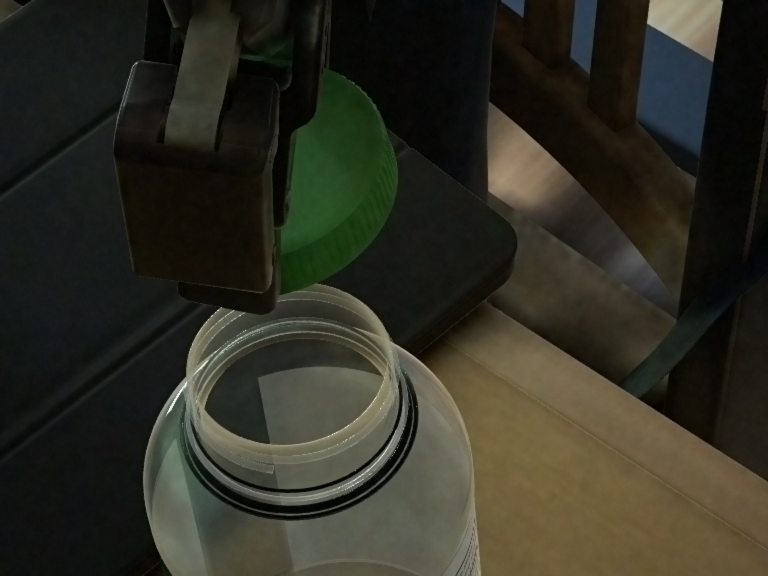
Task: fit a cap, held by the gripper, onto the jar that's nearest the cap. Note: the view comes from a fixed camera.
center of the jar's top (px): (289, 363)
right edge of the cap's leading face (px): (396, 160)
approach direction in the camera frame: [0.07, 0.61, 0.79]
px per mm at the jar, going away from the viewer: 3.5
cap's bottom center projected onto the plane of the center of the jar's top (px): (283, 289)
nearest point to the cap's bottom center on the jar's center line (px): (272, 266)

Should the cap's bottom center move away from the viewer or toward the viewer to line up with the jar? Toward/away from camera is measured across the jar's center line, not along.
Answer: toward

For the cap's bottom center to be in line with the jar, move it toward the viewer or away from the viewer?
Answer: toward

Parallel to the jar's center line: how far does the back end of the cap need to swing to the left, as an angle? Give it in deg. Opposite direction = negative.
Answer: -6

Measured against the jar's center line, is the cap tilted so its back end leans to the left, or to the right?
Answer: left
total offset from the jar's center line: 22 mm
